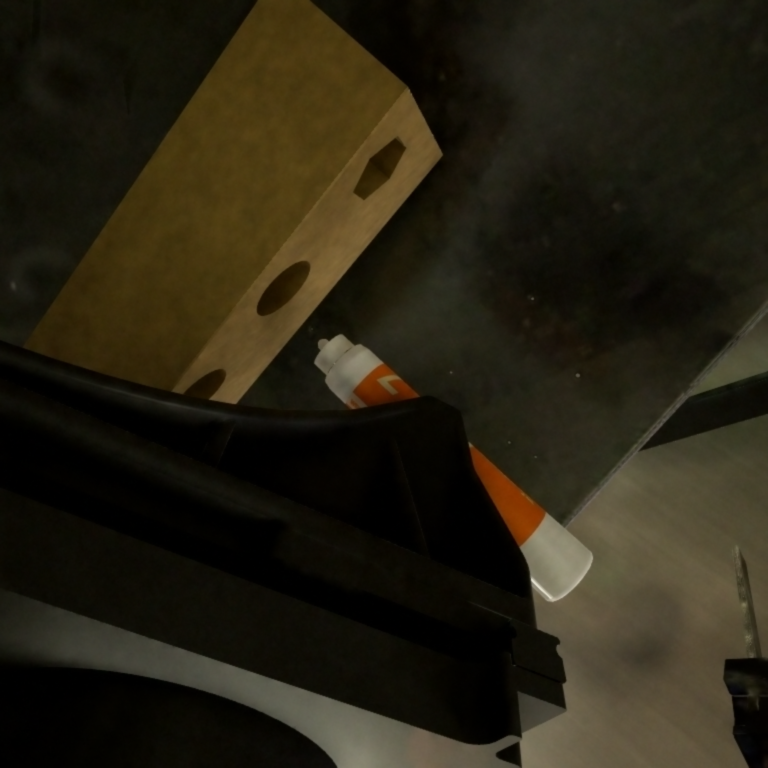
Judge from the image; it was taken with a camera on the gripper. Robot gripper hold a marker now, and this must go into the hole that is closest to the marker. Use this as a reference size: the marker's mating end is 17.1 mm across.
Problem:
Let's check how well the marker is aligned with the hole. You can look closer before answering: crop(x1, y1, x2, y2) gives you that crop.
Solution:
crop(210, 230, 430, 450)
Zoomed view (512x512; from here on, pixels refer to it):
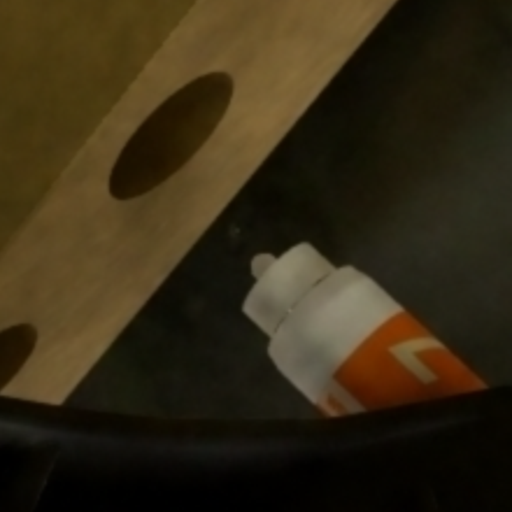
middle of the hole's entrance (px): (172, 136)
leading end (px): (255, 257)
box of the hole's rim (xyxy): [108, 71, 233, 200]
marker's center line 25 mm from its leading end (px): (390, 385)
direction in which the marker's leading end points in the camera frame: [-0.72, -0.68, 0.15]
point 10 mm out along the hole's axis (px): (224, 187)
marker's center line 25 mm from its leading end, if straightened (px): (389, 387)
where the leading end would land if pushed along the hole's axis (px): (152, 158)
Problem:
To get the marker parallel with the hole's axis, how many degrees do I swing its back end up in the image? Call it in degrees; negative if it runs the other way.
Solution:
-1
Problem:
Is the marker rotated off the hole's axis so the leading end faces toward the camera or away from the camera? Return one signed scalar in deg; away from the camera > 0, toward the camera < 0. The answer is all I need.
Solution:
2
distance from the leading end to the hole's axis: 4 mm
